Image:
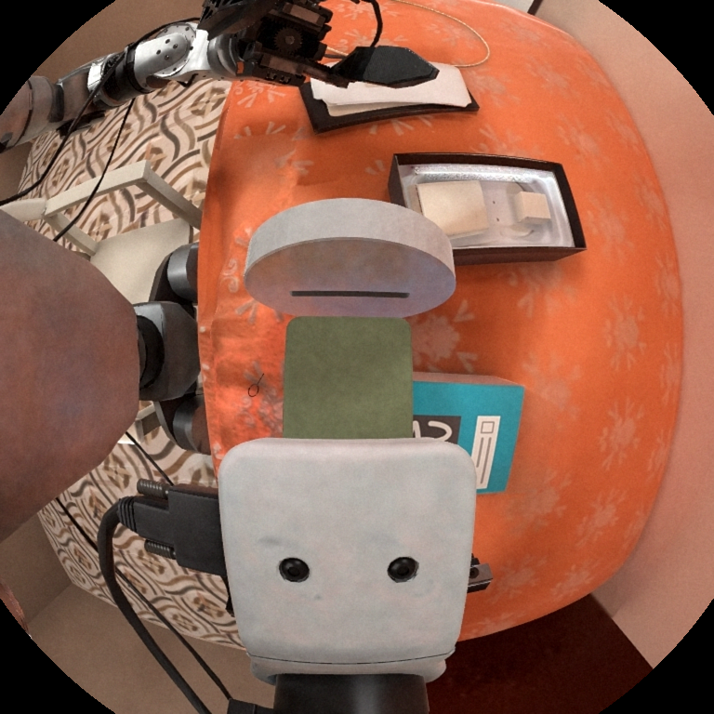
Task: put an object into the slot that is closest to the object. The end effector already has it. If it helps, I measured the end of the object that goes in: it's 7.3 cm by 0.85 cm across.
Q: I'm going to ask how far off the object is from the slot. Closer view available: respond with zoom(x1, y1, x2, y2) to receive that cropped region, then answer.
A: zoom(240, 280, 470, 510)
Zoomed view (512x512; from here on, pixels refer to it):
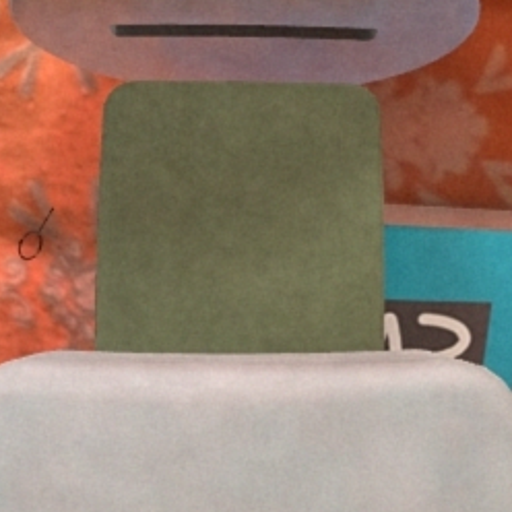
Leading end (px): (242, 83)
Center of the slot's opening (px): (243, 31)
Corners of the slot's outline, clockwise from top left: (107, 24), (379, 28), (372, 40), (113, 36)
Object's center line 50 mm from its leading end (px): (240, 275)
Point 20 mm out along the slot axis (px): (242, 100)
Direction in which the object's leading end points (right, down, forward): [0.01, -0.98, 0.17]
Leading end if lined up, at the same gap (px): (242, 86)
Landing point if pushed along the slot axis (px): (243, 27)
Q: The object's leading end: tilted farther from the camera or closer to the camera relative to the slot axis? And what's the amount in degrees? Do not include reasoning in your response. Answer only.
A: Farther, 1°
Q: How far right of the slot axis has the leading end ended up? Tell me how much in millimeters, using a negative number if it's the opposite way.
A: -0.1
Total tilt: 1°
